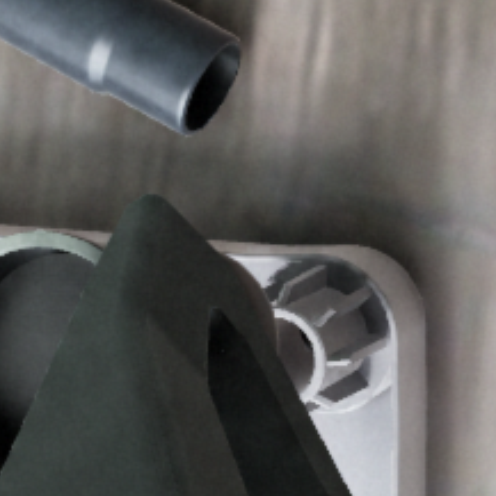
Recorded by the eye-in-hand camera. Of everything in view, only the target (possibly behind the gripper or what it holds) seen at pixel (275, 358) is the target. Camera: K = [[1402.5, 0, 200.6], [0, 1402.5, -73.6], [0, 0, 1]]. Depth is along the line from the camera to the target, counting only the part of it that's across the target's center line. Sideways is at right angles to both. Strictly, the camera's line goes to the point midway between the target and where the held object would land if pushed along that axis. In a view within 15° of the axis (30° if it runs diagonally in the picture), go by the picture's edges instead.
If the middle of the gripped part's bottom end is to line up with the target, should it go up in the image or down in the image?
Down
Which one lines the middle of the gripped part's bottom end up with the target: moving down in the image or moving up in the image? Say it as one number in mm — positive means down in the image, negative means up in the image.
+7
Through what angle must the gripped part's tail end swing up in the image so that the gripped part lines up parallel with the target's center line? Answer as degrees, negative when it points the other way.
-5
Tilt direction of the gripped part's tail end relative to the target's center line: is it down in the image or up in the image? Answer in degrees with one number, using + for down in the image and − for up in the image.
-5
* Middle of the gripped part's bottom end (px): (196, 339)
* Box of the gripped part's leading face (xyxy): [113, 245, 283, 436]
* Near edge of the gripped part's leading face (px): (273, 298)
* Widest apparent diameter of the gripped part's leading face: 192 px
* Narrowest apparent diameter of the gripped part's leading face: 169 px
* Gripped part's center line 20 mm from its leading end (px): (125, 356)
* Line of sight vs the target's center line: 22°
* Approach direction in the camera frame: [0.38, 0.09, 0.92]
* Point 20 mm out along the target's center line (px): (224, 388)
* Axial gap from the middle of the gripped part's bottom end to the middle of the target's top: 30 mm
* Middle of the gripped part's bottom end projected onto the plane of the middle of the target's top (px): (275, 302)
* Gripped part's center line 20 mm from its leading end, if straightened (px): (126, 372)
